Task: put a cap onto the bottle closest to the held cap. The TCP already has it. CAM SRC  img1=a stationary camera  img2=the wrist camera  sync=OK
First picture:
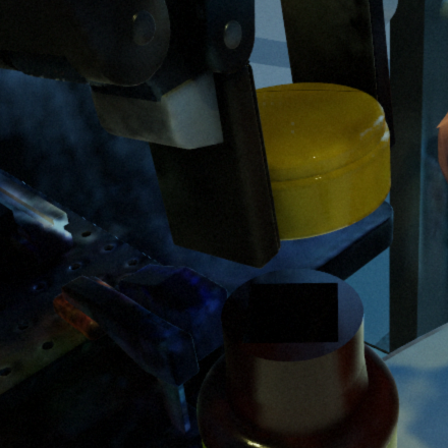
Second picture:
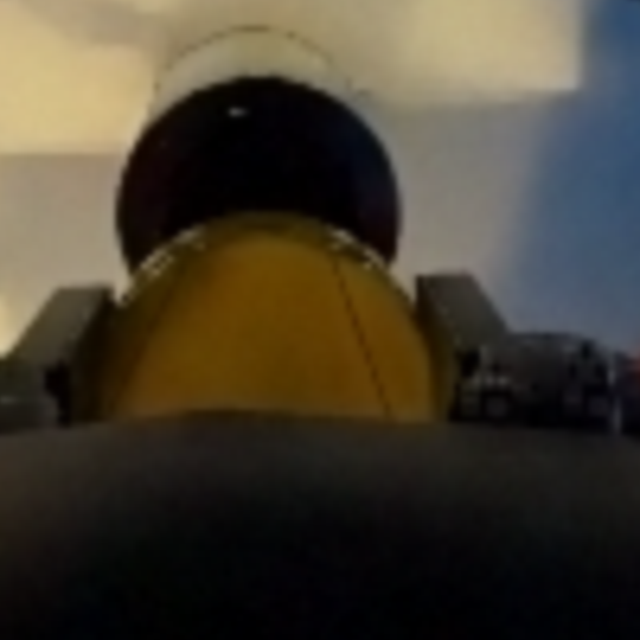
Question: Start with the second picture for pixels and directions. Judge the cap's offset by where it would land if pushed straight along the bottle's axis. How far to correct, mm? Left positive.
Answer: -1 mm
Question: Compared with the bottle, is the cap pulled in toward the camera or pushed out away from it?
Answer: Pushed out
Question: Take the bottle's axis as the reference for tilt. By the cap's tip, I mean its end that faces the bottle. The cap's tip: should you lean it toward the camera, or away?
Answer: toward
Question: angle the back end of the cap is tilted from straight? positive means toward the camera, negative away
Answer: +5°
